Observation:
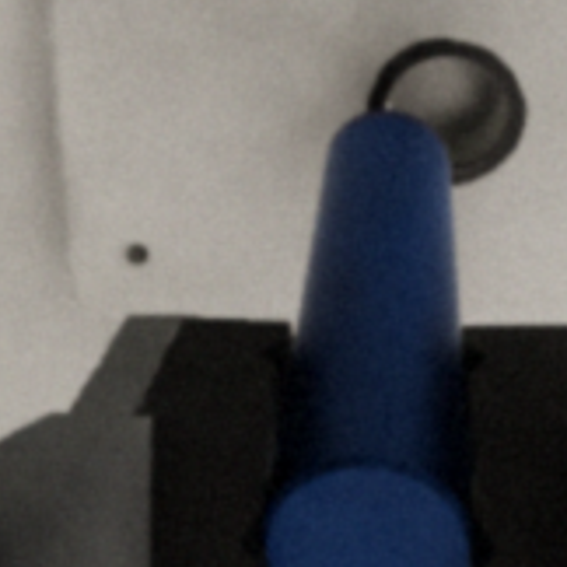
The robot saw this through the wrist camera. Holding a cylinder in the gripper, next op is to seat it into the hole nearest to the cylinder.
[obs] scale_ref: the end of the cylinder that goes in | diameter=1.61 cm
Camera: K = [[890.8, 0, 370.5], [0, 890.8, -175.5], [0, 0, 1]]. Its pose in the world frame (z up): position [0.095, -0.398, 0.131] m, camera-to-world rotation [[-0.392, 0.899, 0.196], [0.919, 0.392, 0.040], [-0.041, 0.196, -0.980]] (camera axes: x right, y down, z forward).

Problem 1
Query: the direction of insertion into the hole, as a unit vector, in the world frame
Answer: [0.00, 0.00, -1.00]
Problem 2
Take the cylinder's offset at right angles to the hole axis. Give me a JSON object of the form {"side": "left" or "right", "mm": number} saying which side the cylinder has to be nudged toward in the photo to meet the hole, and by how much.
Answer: {"side": "right", "mm": 8.0}
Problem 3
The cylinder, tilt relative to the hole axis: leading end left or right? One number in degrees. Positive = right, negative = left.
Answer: 0
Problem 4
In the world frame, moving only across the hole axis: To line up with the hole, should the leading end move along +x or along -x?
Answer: -x
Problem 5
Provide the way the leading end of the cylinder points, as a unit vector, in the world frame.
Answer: [0.00, 0.01, -1.00]
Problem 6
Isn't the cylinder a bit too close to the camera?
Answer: No
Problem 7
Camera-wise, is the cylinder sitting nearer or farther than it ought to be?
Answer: farther
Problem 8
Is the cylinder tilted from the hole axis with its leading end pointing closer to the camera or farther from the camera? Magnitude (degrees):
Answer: 0°
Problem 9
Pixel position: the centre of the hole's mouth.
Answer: [446, 113]
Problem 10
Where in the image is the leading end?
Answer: [387, 164]
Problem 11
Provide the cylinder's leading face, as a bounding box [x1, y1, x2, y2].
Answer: [325, 107, 449, 220]
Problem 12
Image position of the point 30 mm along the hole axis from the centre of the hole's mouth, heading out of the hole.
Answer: [459, 259]
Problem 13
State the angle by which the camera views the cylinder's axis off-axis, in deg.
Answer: 32°
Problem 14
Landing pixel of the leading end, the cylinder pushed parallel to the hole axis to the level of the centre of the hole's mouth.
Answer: [389, 124]
